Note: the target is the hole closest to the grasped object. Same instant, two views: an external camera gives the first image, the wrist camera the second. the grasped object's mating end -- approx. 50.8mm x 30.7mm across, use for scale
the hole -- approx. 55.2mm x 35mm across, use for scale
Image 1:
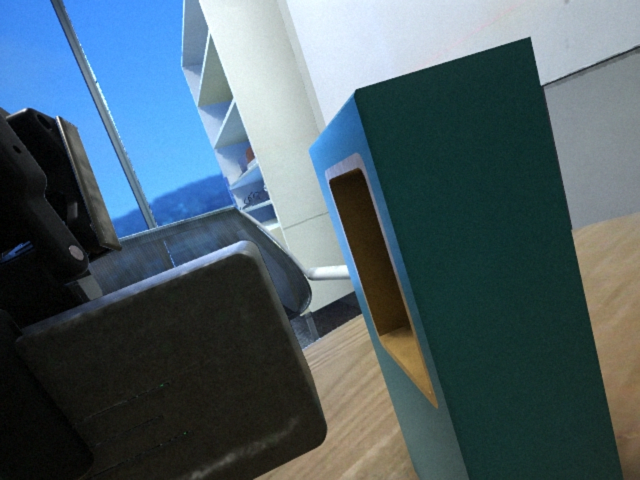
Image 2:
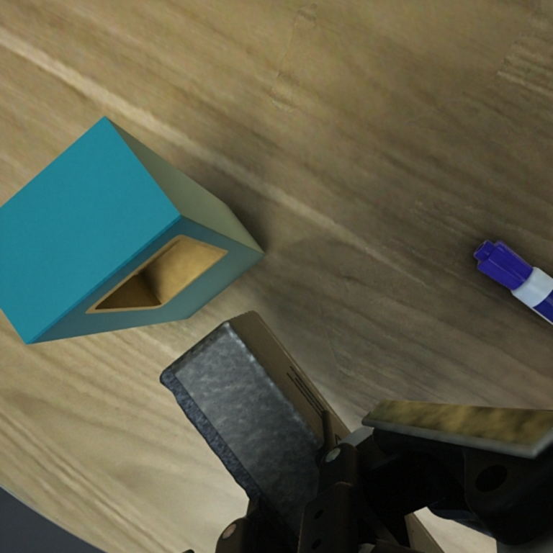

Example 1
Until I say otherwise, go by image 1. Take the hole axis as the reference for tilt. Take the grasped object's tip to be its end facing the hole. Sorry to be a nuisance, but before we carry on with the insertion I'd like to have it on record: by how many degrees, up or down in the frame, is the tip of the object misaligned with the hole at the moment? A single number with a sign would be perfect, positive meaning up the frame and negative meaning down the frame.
+2°
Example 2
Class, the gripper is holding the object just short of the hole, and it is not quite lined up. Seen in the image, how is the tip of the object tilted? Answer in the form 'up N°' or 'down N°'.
up 2°
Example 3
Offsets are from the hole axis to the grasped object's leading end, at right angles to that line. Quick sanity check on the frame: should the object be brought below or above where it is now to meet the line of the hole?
Above
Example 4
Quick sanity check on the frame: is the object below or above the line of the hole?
Below
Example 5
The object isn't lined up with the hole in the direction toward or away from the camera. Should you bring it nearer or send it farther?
Nearer
